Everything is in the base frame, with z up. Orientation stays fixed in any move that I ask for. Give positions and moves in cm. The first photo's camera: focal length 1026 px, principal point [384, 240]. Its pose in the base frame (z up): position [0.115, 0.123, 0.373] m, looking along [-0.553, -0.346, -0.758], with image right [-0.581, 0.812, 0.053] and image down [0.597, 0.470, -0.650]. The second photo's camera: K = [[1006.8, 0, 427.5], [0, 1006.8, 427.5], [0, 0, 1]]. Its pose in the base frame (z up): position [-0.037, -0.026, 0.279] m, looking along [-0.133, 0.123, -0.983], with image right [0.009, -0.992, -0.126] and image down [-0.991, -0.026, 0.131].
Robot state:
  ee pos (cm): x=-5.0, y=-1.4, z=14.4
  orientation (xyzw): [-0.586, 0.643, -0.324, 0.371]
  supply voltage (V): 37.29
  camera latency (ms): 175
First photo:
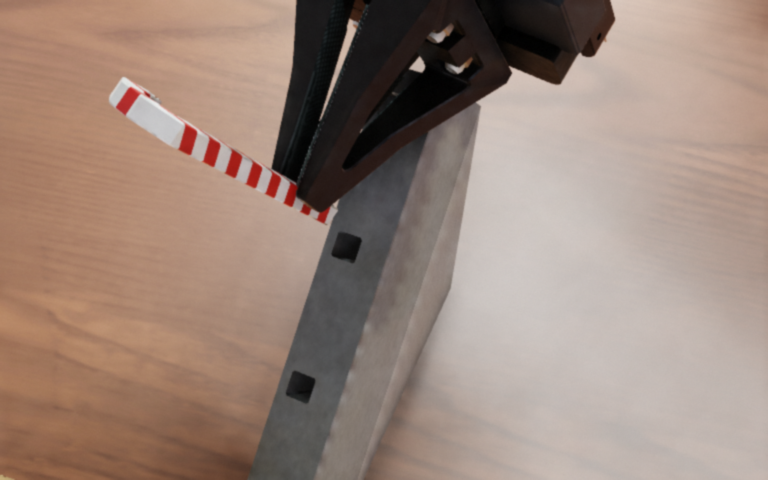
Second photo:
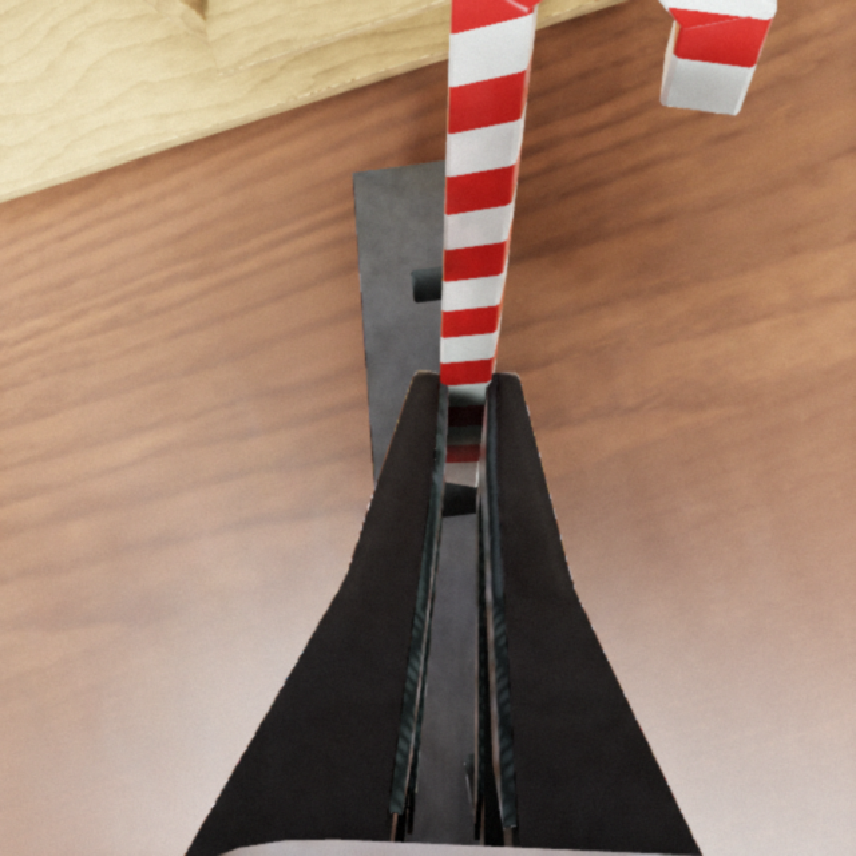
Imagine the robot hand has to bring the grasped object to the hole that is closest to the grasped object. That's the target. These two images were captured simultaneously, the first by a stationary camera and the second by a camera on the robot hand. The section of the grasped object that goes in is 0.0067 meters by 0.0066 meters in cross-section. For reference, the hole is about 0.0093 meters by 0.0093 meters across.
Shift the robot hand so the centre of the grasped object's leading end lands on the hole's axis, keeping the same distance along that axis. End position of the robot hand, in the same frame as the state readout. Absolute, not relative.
x=-4.3, y=-1.2, z=13.8
